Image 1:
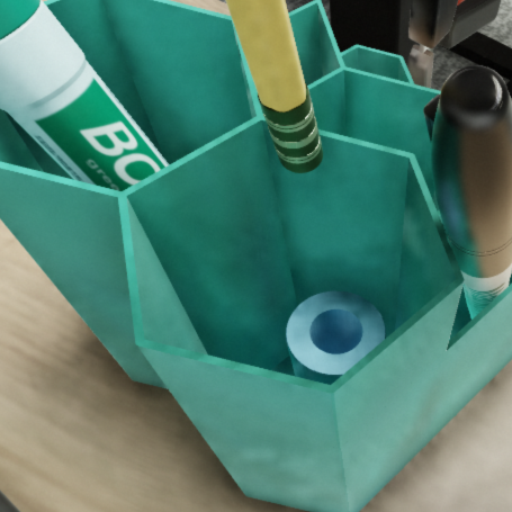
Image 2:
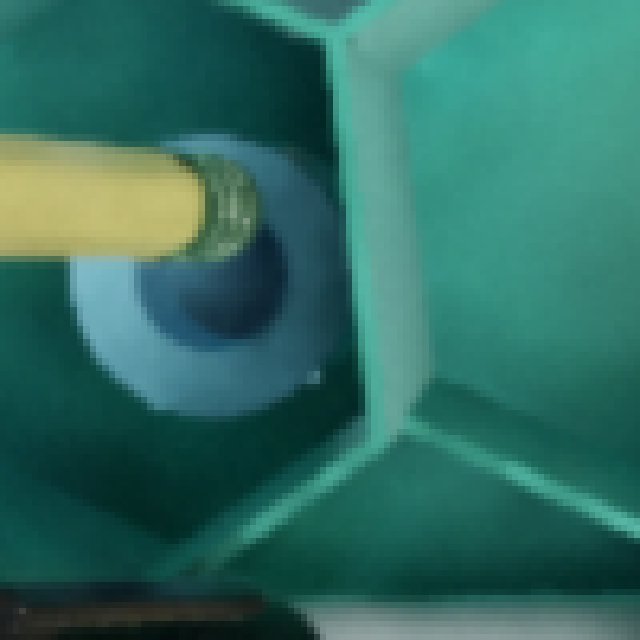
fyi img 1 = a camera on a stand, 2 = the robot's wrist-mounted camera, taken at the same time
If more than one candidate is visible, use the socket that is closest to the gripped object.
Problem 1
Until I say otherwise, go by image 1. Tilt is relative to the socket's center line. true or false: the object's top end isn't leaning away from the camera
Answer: true
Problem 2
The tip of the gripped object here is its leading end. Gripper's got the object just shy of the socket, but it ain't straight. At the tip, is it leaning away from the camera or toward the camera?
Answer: Away
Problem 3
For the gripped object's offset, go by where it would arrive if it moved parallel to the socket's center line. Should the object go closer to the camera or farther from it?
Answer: Closer
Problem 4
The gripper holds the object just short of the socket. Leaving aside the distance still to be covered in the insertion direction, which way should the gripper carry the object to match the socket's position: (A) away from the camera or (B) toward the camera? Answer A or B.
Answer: B
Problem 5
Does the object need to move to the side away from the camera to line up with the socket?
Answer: No
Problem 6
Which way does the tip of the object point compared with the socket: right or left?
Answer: Right
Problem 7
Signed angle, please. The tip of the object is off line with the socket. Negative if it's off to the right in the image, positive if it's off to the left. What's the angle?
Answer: -6°
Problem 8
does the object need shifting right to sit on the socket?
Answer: yes
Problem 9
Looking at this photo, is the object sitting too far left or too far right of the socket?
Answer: It's sitting too far left.
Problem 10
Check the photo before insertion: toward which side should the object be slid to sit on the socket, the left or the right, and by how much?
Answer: The right, 3 mm
